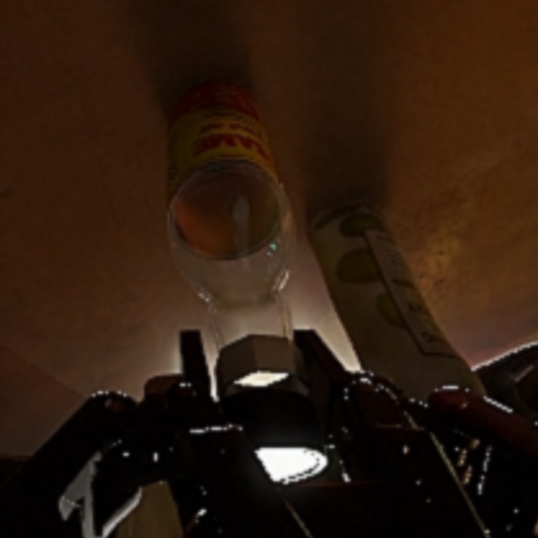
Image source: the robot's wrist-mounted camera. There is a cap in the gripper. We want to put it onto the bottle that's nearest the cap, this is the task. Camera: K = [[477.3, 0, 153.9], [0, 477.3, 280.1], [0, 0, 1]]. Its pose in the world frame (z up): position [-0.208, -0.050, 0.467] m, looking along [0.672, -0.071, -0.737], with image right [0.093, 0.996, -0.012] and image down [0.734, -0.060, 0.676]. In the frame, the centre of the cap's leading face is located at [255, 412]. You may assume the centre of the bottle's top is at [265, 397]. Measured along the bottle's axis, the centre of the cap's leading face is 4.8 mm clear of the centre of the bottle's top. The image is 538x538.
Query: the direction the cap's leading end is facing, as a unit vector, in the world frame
[-0.15, -0.03, -0.99]

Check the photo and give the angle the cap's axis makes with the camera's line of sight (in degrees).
68

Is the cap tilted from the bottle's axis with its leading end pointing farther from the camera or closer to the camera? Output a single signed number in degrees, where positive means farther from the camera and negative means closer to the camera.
-9

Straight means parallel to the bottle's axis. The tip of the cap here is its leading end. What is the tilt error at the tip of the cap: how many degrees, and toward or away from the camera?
9° toward the camera

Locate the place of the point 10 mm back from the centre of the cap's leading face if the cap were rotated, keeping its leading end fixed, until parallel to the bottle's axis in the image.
[260, 442]

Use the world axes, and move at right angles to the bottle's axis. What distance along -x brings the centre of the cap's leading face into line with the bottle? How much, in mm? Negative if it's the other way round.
0.9

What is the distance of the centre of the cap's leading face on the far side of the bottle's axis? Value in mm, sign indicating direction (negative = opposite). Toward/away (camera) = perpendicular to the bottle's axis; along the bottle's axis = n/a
0.4

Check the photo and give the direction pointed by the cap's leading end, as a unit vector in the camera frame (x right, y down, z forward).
[-0.03, -0.78, 0.63]

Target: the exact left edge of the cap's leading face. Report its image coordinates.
[199, 419]

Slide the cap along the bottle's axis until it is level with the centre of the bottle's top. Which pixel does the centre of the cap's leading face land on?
[253, 399]

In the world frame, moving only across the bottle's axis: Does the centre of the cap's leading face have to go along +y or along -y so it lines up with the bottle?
+y

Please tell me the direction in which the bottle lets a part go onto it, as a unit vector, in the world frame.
[0.00, 0.00, -1.00]

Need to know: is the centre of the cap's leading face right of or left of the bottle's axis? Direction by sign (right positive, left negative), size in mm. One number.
-3.6

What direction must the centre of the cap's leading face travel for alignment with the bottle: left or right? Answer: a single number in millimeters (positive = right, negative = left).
3.6

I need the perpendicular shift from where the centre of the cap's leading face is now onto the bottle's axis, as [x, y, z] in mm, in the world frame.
[-0.9, 3.5, 0.0]

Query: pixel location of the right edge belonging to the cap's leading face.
[314, 405]

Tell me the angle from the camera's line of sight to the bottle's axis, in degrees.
57
